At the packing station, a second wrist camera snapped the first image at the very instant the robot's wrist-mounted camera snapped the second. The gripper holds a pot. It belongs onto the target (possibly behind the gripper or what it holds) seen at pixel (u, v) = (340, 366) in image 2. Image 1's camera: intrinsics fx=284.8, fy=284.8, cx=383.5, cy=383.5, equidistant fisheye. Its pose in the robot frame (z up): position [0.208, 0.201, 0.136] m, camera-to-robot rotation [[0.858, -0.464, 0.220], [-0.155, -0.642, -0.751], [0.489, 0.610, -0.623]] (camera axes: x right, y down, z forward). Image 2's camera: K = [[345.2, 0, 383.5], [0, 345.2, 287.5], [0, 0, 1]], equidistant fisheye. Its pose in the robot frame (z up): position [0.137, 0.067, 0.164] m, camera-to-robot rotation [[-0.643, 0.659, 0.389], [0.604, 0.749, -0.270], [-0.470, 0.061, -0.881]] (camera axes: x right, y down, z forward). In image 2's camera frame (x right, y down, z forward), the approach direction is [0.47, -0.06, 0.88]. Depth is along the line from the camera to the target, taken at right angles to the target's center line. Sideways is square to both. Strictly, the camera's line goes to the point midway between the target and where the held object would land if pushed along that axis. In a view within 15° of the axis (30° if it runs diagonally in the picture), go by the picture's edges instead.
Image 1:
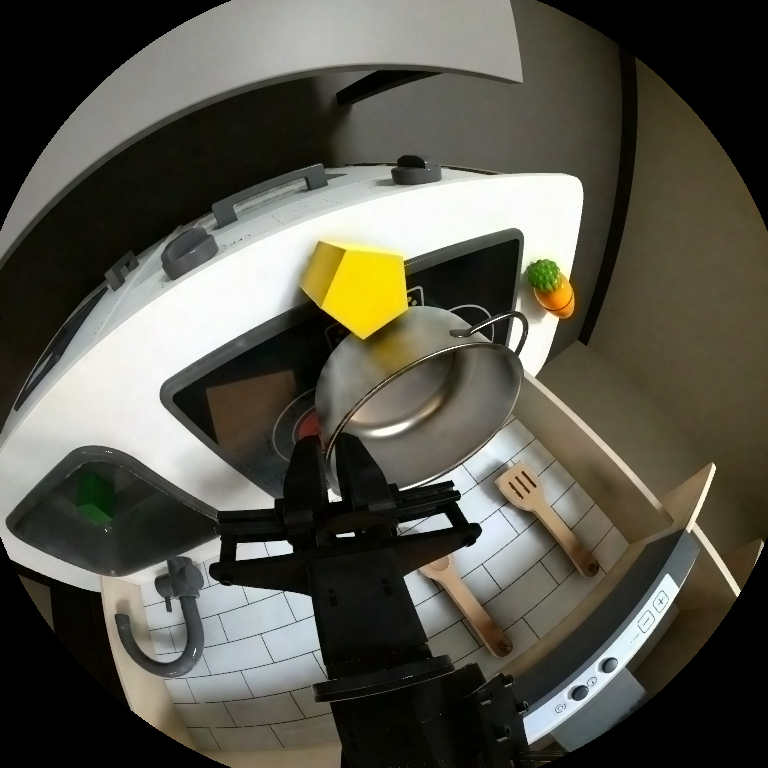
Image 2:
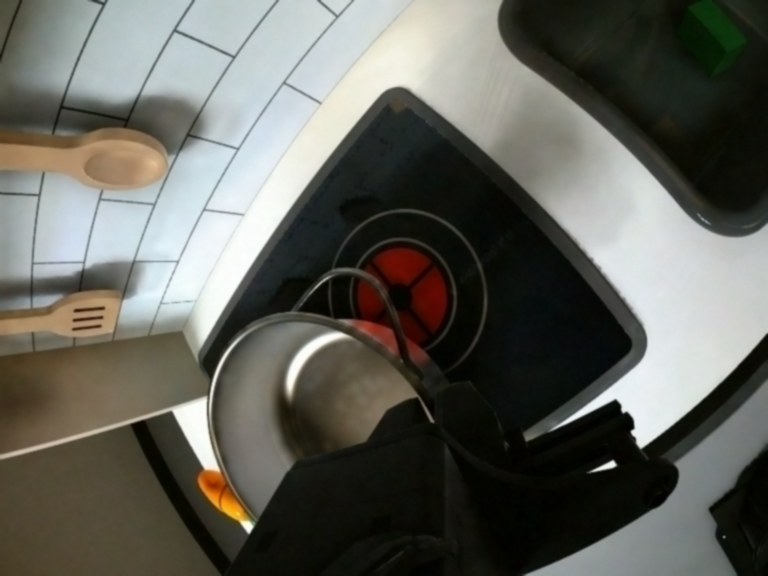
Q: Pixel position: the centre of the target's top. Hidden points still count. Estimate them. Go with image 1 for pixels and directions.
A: [393, 388]
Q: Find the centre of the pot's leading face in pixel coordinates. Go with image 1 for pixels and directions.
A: [395, 376]
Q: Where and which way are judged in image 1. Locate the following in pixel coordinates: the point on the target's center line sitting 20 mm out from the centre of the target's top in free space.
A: [406, 405]
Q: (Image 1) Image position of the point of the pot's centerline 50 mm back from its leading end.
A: [433, 434]
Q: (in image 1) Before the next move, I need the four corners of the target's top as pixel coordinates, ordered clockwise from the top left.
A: [168, 397], [520, 237], [497, 383], [292, 504]
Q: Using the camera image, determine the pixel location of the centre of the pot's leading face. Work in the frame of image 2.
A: [362, 421]
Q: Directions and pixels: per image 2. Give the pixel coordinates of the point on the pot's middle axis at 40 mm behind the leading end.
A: [321, 451]
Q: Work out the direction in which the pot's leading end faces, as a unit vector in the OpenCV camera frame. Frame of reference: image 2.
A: [0.38, 0.00, 0.92]
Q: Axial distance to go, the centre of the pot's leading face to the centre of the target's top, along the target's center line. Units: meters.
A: 0.018 m
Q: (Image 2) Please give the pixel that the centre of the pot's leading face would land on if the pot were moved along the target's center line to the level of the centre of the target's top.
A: [379, 409]
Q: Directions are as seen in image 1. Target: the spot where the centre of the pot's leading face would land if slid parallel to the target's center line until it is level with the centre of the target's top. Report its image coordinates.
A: [381, 360]
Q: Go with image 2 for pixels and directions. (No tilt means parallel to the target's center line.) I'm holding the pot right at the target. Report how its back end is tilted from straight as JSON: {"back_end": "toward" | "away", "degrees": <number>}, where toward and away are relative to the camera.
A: {"back_end": "toward", "degrees": 7}
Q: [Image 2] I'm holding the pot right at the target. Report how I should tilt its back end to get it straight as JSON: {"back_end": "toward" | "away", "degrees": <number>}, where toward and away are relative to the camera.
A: {"back_end": "away", "degrees": 7}
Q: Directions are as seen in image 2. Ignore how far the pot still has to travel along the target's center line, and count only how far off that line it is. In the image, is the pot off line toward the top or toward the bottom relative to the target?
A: Toward the bottom
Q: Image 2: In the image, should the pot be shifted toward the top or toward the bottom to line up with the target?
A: Toward the top
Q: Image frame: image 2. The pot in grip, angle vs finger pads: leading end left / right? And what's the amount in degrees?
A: right, 8 deg
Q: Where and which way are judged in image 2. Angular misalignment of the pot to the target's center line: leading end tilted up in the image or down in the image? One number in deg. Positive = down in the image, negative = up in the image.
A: 0
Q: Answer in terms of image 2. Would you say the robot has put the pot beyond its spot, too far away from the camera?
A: No
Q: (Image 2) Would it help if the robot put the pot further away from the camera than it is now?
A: Yes
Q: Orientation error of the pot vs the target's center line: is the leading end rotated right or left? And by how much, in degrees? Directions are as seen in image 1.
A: right, 6 deg
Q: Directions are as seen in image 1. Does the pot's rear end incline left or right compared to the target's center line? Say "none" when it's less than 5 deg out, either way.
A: left
